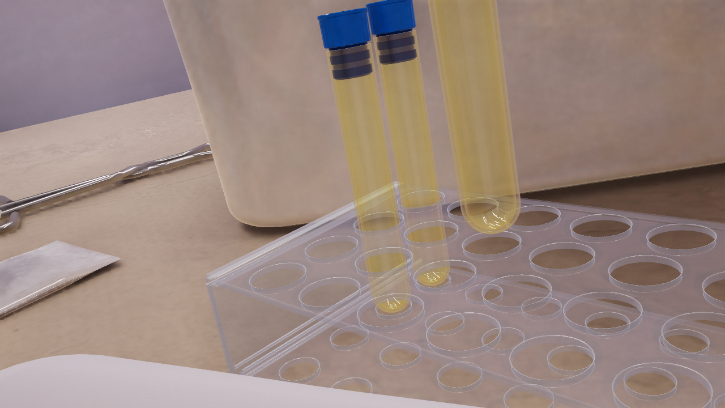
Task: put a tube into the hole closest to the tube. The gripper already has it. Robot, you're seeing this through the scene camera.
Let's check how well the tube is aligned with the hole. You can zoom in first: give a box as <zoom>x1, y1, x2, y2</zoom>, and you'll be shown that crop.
<zoom>300, 10, 690, 400</zoom>
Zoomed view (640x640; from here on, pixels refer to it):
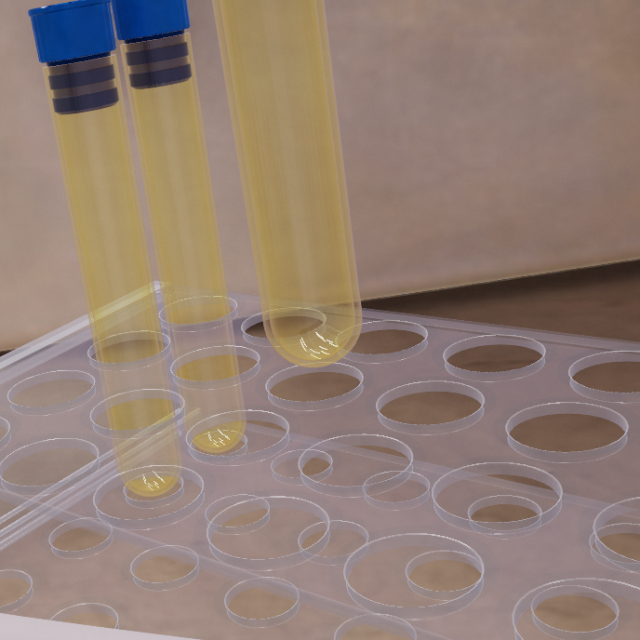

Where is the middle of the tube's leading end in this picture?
(318, 363)

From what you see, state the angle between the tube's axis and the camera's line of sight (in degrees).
68°

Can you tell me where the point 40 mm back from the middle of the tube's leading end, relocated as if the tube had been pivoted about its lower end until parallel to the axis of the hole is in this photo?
(278, 23)

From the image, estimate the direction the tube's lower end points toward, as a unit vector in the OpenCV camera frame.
[0.19, 0.93, 0.32]

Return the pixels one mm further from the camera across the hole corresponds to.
3.7

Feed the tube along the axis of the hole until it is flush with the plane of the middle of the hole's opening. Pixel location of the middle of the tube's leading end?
(331, 469)

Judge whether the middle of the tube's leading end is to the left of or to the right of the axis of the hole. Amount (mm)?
left, 3.0 mm

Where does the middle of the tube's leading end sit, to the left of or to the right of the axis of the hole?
left

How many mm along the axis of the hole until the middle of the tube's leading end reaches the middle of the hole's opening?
14.1 mm

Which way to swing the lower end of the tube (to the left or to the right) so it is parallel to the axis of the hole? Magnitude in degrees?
left, 1°

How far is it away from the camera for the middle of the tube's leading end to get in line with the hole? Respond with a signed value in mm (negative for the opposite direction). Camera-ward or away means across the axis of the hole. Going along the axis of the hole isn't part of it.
2.1

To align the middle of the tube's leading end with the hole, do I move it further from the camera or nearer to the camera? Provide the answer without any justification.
further

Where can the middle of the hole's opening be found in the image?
(354, 459)

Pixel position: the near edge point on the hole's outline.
(358, 485)

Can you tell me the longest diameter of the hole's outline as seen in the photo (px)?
112 px

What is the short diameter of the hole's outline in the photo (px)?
50 px

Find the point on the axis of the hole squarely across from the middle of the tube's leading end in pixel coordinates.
(343, 354)
